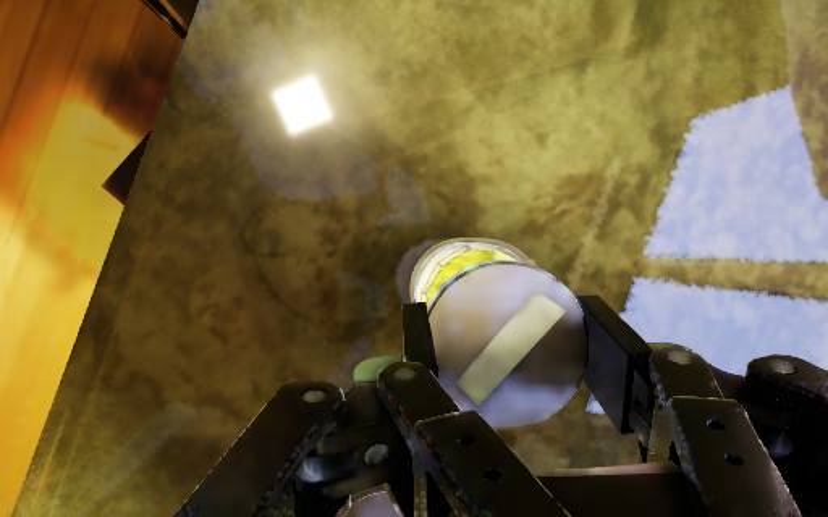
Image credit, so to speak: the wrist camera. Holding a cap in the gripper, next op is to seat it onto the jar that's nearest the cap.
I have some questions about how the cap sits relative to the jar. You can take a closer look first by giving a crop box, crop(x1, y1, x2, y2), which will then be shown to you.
crop(290, 130, 620, 460)
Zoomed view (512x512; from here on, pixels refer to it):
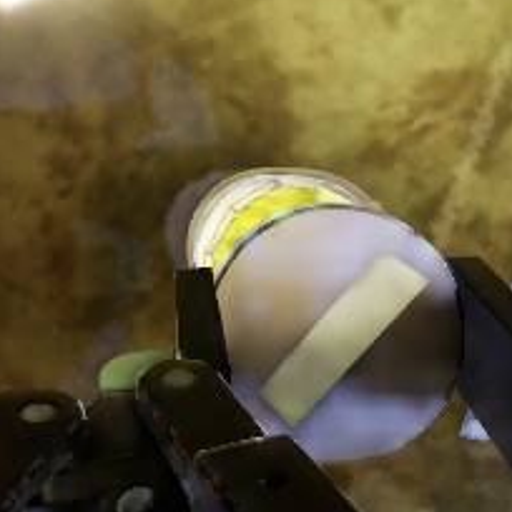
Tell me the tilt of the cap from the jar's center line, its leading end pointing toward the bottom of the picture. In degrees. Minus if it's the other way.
1.8
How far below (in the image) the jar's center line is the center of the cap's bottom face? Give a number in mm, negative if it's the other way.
7.8
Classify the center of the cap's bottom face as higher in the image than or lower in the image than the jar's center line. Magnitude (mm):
lower, 7.8 mm
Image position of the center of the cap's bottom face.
(326, 324)
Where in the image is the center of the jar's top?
(309, 279)
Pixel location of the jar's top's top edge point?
(309, 175)
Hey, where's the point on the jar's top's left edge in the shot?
(204, 280)
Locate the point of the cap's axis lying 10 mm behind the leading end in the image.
(336, 331)
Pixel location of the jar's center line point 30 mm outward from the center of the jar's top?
(347, 301)
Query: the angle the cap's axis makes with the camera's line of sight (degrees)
11.7°
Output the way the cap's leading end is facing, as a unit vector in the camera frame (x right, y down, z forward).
[-0.01, 0.01, 1.00]
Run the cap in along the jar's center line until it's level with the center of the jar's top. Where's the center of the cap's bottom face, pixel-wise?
(322, 320)
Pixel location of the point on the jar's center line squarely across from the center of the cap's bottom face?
(313, 282)
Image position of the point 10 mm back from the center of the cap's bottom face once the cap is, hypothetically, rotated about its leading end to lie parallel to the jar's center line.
(339, 333)
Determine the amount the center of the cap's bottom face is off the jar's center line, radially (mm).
8.2 mm
